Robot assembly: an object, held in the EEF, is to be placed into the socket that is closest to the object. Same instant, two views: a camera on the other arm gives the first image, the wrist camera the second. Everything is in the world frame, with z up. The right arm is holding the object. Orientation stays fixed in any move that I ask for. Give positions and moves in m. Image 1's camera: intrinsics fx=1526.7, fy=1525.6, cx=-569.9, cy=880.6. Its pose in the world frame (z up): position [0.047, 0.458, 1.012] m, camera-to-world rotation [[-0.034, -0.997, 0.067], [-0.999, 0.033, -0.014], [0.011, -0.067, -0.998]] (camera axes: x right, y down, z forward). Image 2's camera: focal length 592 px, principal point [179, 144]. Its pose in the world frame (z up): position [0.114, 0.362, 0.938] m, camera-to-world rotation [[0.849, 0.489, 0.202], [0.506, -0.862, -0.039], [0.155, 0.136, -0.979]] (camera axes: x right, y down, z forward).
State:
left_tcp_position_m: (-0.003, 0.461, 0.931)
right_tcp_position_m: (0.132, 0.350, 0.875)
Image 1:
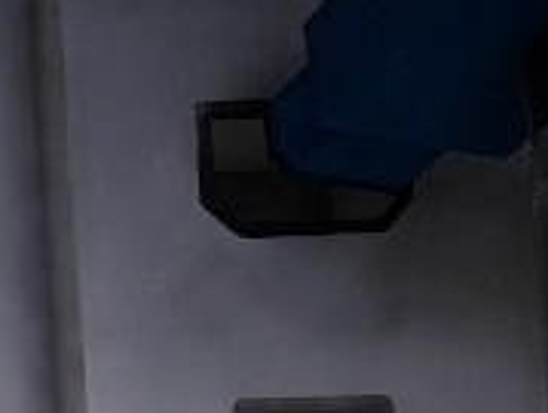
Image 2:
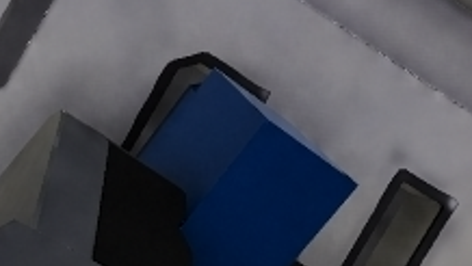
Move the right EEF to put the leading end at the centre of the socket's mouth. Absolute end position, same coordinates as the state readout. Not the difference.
(0.133, 0.350, 0.870)
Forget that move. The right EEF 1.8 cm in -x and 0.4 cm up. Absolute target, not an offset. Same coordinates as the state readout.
(0.114, 0.350, 0.879)
